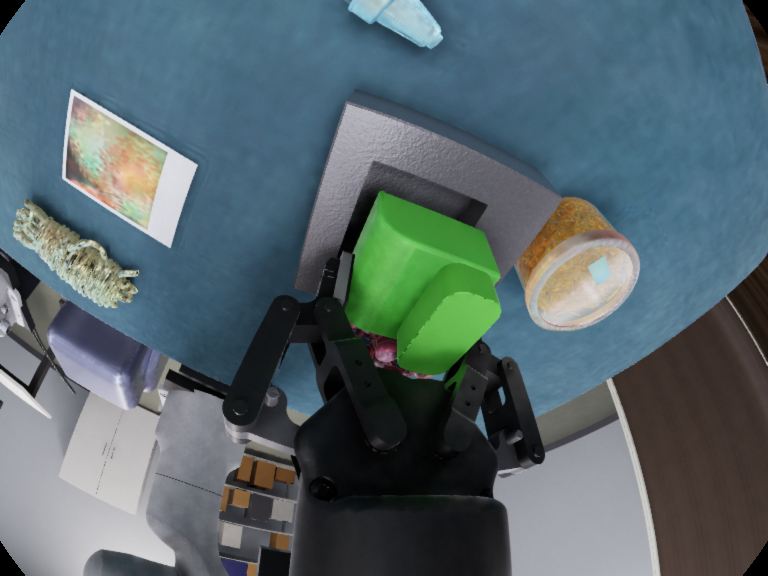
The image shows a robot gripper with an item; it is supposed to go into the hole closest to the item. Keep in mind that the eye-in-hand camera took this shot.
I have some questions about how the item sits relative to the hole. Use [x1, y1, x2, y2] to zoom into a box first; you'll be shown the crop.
[270, 80, 550, 360]
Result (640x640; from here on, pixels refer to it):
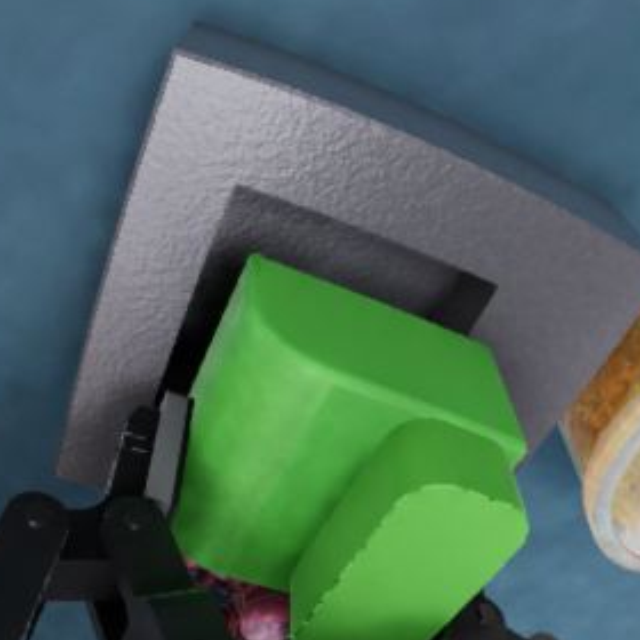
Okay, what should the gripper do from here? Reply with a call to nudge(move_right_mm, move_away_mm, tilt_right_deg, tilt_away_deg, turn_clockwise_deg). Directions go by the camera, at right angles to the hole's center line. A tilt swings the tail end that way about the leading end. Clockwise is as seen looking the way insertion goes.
nudge(-0.2, -15.2, 0, 1, -1)
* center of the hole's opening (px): (317, 346)
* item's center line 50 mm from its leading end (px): (331, 550)
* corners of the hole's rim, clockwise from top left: (235, 182), (499, 285), (377, 472), (151, 406)
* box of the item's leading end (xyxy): [165, 250, 492, 514]
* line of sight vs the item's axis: 37°
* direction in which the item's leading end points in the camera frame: [0.03, -0.68, 0.73]
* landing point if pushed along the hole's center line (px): (322, 396)
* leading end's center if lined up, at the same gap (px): (317, 350)
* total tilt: 1°
